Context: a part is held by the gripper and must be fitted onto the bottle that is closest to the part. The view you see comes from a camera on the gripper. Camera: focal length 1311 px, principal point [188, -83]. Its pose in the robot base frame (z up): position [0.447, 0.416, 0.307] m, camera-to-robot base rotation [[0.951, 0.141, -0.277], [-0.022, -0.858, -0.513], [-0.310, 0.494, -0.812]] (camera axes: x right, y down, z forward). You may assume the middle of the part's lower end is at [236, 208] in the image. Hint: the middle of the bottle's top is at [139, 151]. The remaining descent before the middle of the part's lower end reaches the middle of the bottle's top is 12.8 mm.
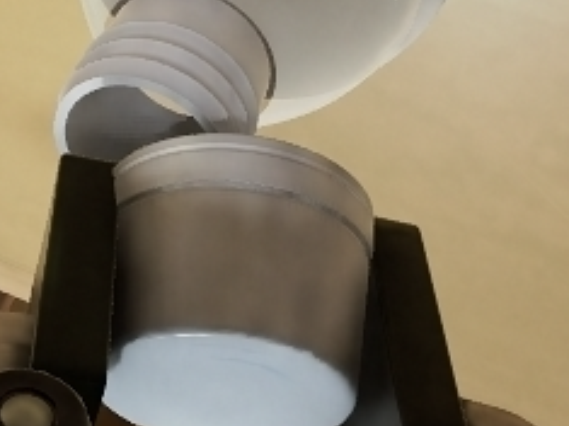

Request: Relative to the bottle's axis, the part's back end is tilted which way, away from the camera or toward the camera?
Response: away

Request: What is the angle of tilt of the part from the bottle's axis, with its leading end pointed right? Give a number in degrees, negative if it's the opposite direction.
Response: -16

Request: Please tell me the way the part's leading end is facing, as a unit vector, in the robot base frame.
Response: [-0.20, 0.27, -0.94]

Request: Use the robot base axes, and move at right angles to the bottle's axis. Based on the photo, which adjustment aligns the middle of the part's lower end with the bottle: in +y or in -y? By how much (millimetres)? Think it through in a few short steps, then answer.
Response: Move right ≈ -14.2 mm, along [0.94, -0.34, 0.00]
Move away from the camera ≈ 11.5 mm, along [-0.34, -0.94, 0.00]
y: -14.2 × -0.34 + 11.5 × -0.94 = -6.0 mm
=> -y, 6.0 mm

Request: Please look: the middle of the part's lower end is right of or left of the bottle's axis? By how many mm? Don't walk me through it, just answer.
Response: right, 14.2 mm

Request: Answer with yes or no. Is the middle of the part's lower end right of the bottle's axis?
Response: yes

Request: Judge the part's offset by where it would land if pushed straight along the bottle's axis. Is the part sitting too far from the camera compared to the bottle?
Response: No

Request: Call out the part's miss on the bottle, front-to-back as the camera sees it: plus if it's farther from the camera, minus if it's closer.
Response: -11.5 mm

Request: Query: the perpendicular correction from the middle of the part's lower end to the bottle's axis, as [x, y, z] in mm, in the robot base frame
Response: [-17.3, -5.9, 0.0]

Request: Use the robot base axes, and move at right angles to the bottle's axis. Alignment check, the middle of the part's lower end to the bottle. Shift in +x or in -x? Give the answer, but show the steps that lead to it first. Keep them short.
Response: Move right ≈ -14.2 mm, along [0.94, -0.34, 0.00]
Move away from the camera ≈ 11.5 mm, along [-0.34, -0.94, 0.00]
x: -14.2 × 0.94 + 11.5 × -0.34 = -17.3 mm
=> -x
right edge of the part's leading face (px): [365, 236]
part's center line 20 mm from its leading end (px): [223, 367]
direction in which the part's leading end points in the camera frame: [0.10, -0.72, 0.68]
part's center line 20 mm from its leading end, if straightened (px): [184, 333]
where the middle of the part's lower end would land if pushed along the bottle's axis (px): [264, 141]
